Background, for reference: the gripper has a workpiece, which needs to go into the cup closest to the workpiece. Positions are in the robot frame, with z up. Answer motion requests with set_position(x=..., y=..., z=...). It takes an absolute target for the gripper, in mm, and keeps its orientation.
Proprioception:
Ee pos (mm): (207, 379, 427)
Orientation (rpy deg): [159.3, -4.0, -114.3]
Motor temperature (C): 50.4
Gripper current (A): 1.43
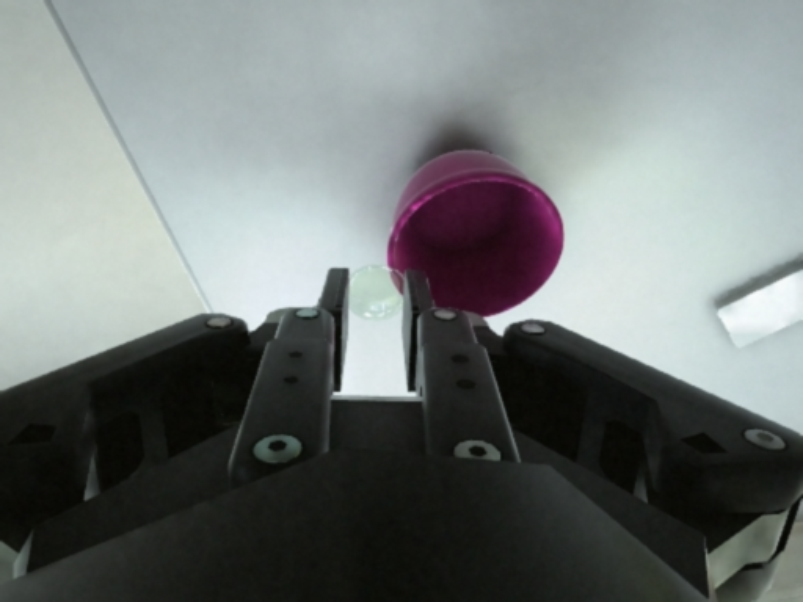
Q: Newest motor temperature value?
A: 50.4 C
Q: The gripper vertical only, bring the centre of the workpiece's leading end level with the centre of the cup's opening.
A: set_position(x=207, y=379, z=411)
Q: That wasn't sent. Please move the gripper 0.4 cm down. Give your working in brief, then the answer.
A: Now at (207, 379, 427)
Move by (0, 0, -4)
x: 207 + 0 = 207
y: 379 + 0 = 379
z: 427 - 4 = 423
=> set_position(x=207, y=379, z=423)
